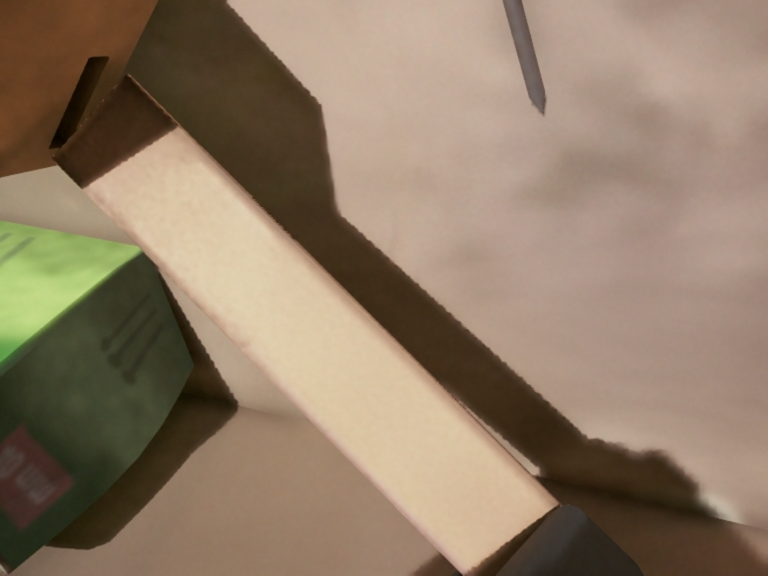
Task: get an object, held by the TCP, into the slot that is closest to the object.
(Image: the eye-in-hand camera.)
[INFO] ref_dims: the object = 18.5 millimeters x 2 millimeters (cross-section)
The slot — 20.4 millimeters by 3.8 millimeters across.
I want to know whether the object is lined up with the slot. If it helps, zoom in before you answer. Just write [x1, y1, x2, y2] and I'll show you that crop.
[30, 0, 460, 430]
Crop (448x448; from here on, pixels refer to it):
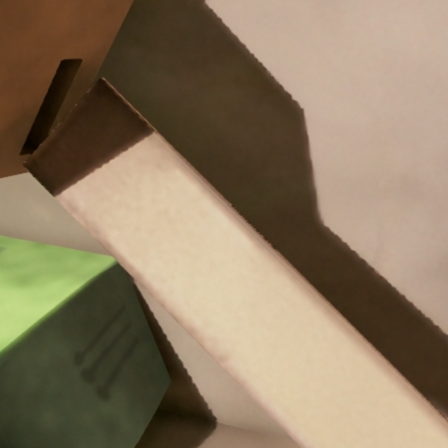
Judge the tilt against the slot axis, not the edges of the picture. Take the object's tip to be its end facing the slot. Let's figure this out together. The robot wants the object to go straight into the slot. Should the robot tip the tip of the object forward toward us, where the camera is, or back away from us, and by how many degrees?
Forward toward us, 4 degrees.
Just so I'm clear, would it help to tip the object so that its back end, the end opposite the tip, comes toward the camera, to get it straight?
No
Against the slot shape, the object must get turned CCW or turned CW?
CCW
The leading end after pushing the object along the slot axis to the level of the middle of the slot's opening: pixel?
x=50, y=107
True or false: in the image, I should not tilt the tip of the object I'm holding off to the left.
True
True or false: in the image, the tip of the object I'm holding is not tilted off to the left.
False
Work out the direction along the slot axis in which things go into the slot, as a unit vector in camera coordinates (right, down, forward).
[-0.66, -0.75, -0.01]
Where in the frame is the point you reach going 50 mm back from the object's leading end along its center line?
x=291, y=350
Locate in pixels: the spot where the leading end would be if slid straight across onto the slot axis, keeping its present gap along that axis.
x=62, y=124
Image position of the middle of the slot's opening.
x=49, y=109
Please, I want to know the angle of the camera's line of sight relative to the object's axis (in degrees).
58°
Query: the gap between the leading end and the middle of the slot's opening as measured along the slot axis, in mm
3.1 mm
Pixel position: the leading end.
x=64, y=122
